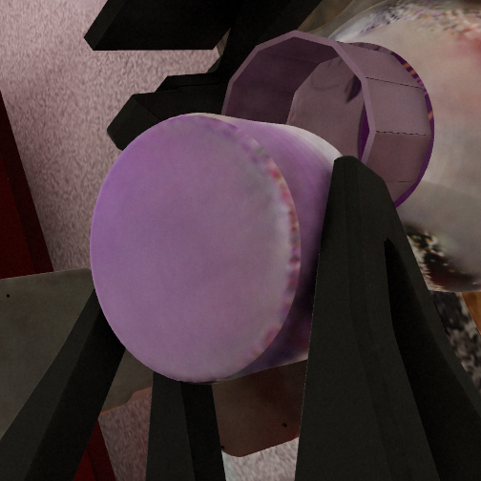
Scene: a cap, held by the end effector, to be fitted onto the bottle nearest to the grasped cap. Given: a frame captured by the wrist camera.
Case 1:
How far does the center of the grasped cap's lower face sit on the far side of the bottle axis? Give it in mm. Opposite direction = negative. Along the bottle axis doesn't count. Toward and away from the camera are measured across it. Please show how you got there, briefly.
Leading end at [266, 242], bottle at [289, 128]
Gap along the axis ≈ 10.3 mm
Pushed straight on, it lands at [296, 238]
Its miss has a component of 2.0 px towards the camera
Scale that way ≈ 3.68 px/mm
Offset = 2.0 / 3.68 = 0.5 mm
Answer: -0.5
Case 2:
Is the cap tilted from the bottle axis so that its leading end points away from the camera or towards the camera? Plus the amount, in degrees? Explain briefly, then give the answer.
Leading end at [266, 242]
20 mm back along its center line: [209, 245]
If it were straight, that would be at [197, 251]
The difference has a component of 11.1 px towards the camera
At about 3.94 px/mm, that's 11.1 / 3.94 = 2.8 mm
Its rear end leans asin(2.8 / 20) = 8° that way, so its leading end points away from the camera
Answer: Away, 8°
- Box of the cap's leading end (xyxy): [173, 125, 378, 363]
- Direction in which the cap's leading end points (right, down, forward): [0.54, 0.06, 0.84]
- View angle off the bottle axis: 37°
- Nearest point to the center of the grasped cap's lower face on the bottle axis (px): [259, 126]
